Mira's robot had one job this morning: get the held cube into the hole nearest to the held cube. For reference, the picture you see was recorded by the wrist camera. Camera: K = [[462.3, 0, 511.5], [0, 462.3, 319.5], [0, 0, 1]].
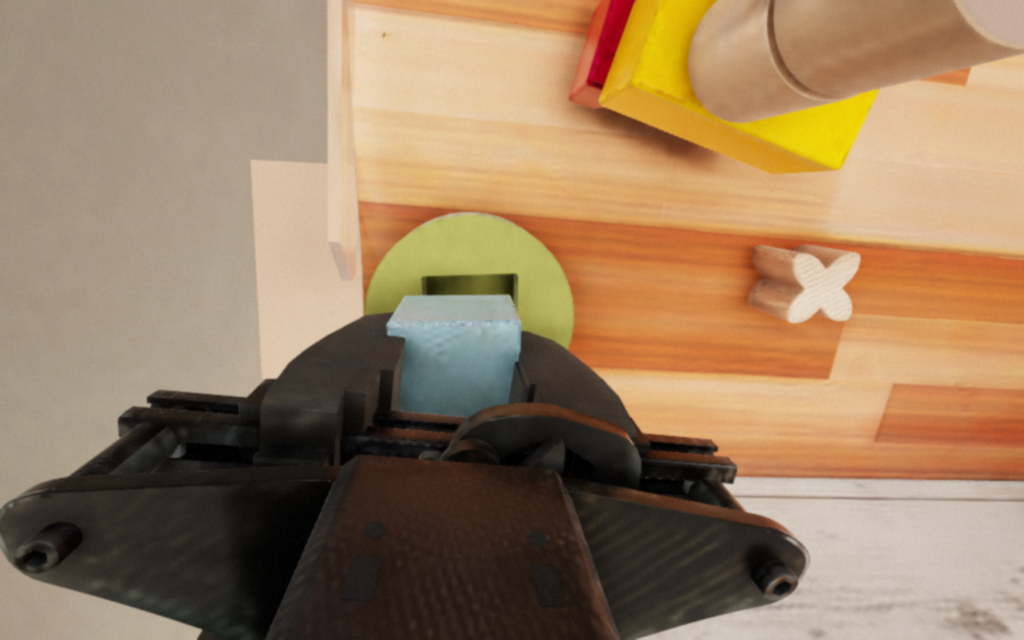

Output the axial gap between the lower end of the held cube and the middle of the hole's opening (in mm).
27.4 mm

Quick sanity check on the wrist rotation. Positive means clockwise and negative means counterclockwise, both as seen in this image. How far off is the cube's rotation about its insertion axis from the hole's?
2°

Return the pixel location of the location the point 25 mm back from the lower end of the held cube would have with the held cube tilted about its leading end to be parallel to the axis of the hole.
(455, 381)

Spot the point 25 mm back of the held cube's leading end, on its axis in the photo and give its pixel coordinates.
(456, 381)

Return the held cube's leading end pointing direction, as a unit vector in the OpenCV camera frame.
[-0.10, -0.27, 0.96]

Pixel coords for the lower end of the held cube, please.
(458, 346)

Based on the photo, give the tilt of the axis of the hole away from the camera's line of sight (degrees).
16°

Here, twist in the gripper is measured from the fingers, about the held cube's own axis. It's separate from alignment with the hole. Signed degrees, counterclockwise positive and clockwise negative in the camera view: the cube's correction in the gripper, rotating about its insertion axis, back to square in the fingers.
-7°

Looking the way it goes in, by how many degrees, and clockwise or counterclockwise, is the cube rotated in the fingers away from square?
It's rotated 7° counterclockwise away from square.

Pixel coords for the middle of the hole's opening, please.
(471, 322)

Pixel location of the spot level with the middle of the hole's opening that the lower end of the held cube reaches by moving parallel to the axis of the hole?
(460, 319)
